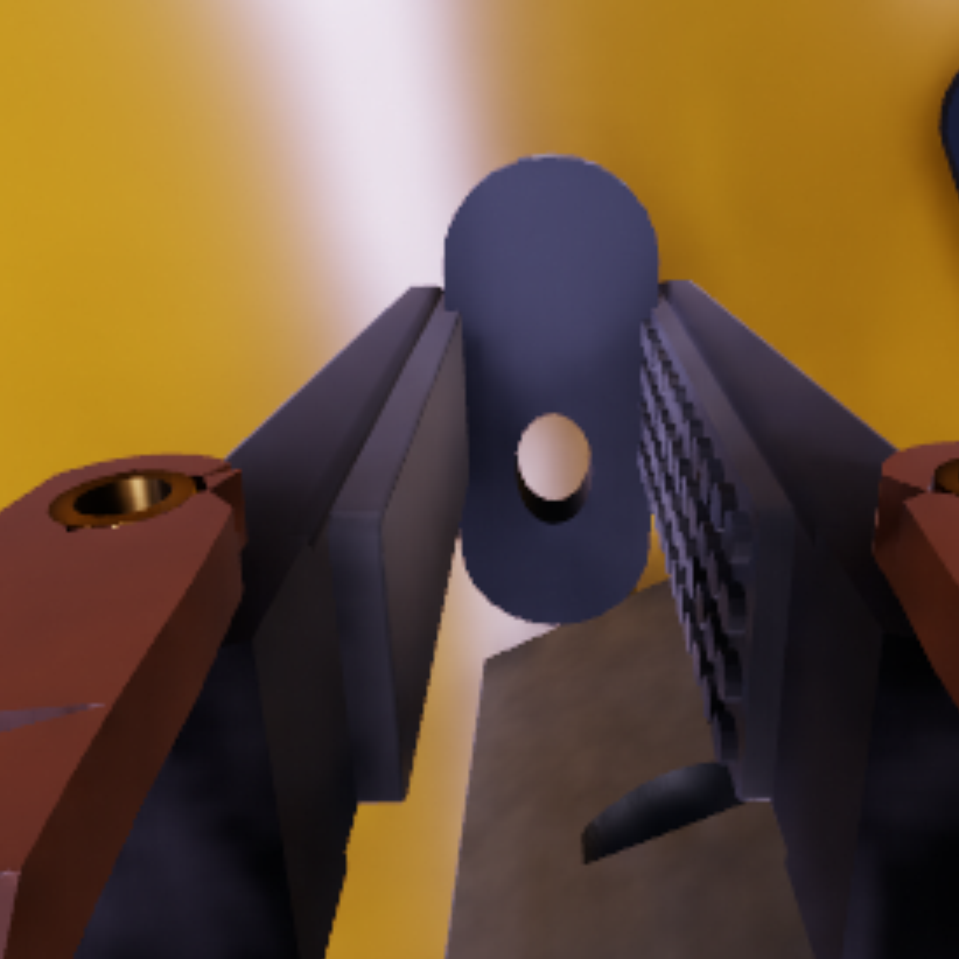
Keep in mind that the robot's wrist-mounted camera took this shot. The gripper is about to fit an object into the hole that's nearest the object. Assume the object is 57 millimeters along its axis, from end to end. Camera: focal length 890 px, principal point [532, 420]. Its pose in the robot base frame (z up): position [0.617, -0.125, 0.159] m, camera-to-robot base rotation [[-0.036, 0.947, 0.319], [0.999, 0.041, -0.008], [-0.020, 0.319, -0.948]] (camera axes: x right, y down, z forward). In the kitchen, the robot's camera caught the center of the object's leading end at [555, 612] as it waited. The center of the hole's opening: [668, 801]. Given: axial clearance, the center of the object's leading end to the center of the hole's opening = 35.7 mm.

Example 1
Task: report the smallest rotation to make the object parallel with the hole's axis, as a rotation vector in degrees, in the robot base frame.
[1, -2, 27]

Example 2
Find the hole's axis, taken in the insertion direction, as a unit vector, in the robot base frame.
[0.87, 0.50, 0.00]

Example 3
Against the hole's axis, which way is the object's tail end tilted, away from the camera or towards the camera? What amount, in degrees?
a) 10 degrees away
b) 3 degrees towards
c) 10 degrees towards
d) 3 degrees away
c

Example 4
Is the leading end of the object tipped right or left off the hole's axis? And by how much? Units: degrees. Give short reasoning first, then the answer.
Leading end at [555, 612]
50 mm back along its center line: [550, 220]
If it were straight, that would be at [354, 268]
The difference has a component of 187.3 px right
At about 8.94 px/mm, that's 187.3 / 8.94 = 21.0 mm
Its tail end leans asin(21.0 / 50) = 25° that way, so its leading end points left
Answer: 25 degrees left

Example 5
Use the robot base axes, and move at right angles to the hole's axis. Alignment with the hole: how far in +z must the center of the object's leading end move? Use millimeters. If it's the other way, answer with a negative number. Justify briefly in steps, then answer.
Move right ≈ 0.3 mm, along [-0.48, 0.84, -0.26]
Move away from the camera ≈ 2.2 mm, along [0.13, -0.22, -0.97]
z: 0.3 × -0.26 + 2.2 × -0.97 = -2.2 mm
Answer: -2.2

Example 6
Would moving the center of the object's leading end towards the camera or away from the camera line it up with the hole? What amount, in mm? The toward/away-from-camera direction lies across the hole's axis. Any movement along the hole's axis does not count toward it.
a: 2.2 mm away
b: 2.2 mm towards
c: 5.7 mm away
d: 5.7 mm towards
a

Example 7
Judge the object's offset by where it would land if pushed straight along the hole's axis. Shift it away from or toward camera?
Away
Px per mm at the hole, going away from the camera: 4.9
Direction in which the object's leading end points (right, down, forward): [0.02, 0.93, 0.36]
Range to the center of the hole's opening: 13.9 cm
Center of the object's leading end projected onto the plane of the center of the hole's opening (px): [672, 811]
